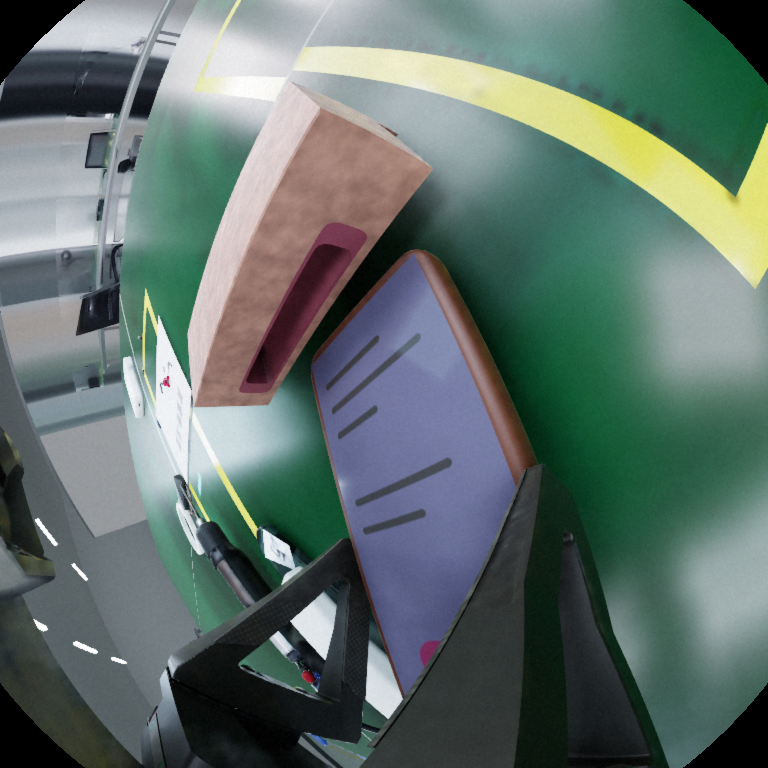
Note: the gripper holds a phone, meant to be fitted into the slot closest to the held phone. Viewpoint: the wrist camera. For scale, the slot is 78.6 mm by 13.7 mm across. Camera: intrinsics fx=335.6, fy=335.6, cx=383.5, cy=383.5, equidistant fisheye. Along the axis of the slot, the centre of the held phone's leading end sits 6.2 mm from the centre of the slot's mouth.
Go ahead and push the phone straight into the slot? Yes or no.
No. Tilt the phone's back end 5.8° right, pivoting on its leading end. Move the phone 27.9 mm left. Then slide it straight in.
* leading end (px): [360, 309]
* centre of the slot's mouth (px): [288, 326]
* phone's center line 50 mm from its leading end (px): [400, 434]
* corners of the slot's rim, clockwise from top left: [319, 241], [354, 251], [271, 383], [244, 383]
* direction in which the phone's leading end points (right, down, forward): [-0.28, -0.87, 0.41]
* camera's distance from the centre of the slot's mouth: 13.2 cm
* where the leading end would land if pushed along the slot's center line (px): [355, 298]
